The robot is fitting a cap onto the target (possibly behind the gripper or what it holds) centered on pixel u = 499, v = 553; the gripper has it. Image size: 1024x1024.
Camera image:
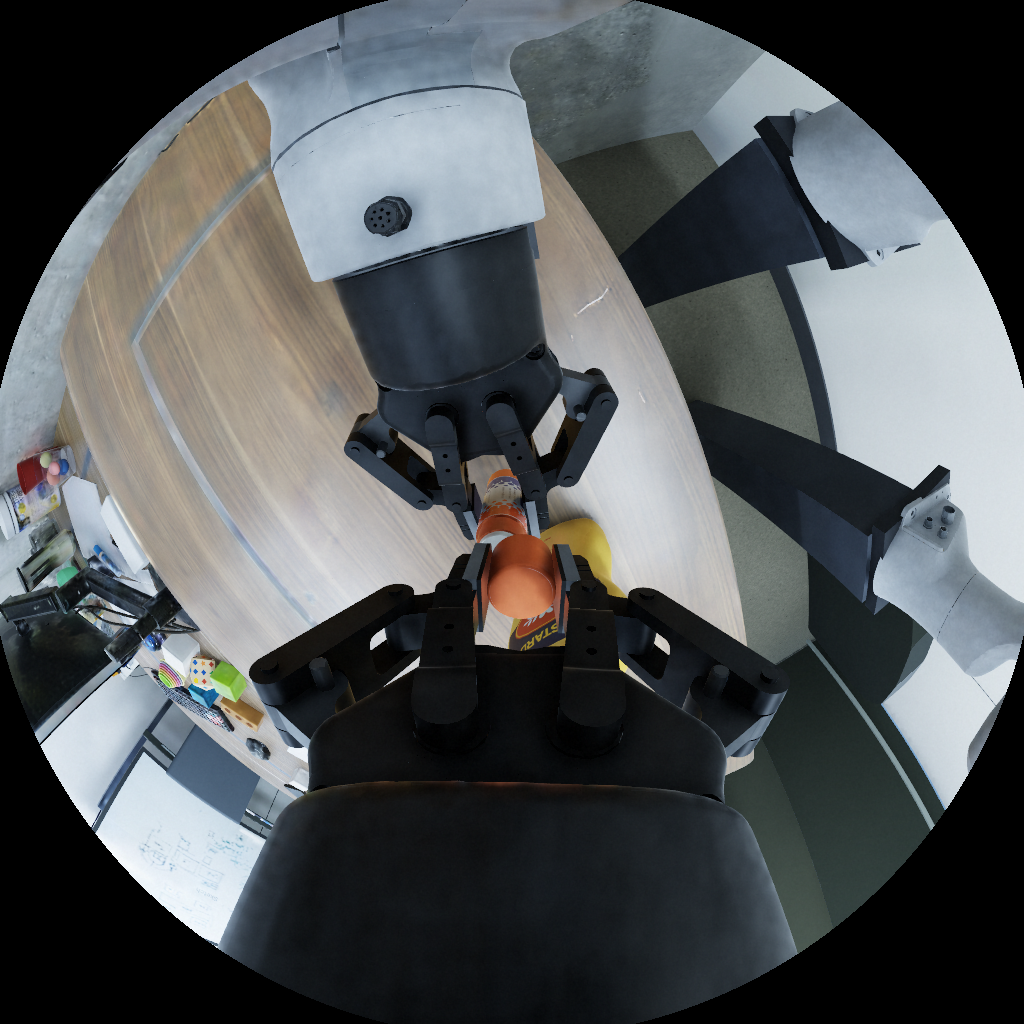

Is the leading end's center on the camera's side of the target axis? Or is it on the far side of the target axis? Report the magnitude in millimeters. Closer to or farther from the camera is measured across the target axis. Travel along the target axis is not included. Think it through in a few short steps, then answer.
Leading end at [521, 561], target at [499, 553]
Gap along the axis ≈ 15.6 mm
Pushed straight on, it lands at [521, 544]
Its miss has a component of 11.1 px towards the camera
Scale that way ≈ 1.78 px/mm
Offset = 11.1 / 1.78 = 6.2 mm
=> Camera's side, 6.2 mm
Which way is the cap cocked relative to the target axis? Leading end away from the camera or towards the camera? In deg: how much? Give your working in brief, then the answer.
If it were straight, the cap would be seen about 32° from end-on
It's seen about 32° from end-on
Its back end leans 32 - 32 = 0°
=> 0 degrees
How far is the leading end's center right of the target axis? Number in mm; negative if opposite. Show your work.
Leading end at [521, 561], target at [499, 553]
Gap along the axis ≈ 15.6 mm
Pushed straight on, it lands at [521, 544]
Its miss has a component of 21.2 px right
Scale that way ≈ 2.05 px/mm
Offset = 21.2 / 2.05 = 10.3 mm
=> 10.3
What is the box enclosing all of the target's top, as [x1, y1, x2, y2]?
[477, 533, 522, 573]
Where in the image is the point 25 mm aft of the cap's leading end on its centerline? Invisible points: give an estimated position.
[521, 594]
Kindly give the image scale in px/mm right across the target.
2.0
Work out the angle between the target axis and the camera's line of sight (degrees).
31 degrees
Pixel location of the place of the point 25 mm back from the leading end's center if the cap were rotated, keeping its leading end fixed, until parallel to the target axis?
[521, 594]
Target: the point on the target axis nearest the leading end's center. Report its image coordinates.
[498, 571]
